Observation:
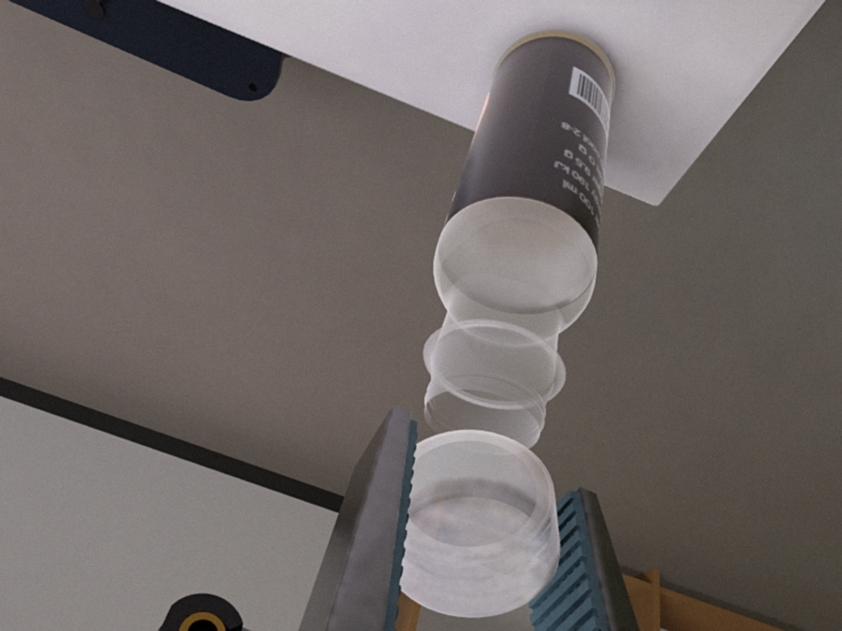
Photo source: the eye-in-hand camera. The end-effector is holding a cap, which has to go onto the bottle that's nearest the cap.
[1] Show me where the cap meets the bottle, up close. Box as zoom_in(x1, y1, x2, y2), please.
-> zoom_in(290, 281, 640, 631)
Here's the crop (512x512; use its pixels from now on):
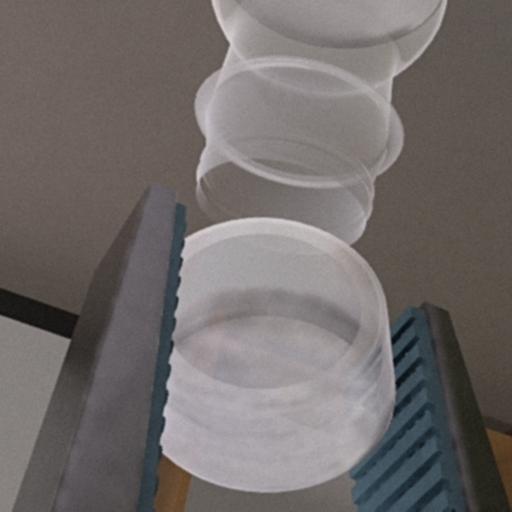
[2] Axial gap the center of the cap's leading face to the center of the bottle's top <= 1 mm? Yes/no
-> No
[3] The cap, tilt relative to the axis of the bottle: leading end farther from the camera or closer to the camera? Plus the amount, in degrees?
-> 25° farther
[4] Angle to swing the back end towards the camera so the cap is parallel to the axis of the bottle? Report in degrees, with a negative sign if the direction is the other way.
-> -25
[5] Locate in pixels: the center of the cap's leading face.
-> x=261, y=314
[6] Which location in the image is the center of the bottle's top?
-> x=282, y=196
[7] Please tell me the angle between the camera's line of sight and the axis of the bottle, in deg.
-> 58
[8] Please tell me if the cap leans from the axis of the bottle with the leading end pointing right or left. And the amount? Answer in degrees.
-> 9° left
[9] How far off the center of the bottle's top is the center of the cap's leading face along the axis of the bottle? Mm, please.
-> 24 mm
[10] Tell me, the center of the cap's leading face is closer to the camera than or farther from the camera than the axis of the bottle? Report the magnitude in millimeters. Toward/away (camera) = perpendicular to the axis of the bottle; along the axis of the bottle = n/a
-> 0 mm
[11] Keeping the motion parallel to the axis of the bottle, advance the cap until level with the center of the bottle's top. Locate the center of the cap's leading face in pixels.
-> x=284, y=196
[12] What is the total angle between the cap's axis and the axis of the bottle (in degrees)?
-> 27
